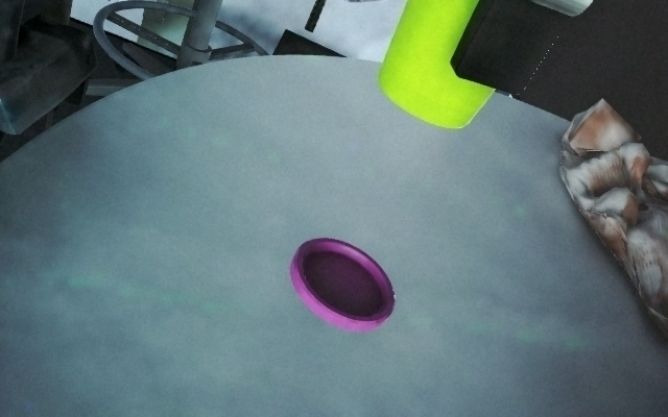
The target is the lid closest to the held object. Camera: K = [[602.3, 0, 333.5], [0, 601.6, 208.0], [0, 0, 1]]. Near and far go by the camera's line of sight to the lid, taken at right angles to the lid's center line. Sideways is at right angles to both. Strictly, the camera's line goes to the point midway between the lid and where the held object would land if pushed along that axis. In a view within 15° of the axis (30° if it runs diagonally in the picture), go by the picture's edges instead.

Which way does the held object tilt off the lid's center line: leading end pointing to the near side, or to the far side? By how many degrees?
0.7° to the near side
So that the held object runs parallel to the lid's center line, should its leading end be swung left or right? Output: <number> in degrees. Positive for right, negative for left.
-1.4
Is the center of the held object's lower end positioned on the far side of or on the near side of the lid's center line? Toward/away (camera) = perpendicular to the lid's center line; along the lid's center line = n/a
Near side
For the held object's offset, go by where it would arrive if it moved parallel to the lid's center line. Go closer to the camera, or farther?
Farther.
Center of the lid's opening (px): [345, 277]
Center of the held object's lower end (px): [422, 99]
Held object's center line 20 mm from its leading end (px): [450, 47]
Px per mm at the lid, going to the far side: 1.4
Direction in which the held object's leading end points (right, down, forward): [-0.38, 0.76, 0.53]
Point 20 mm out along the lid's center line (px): [364, 245]
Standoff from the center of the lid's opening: 90.5 mm
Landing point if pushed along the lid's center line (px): [322, 275]
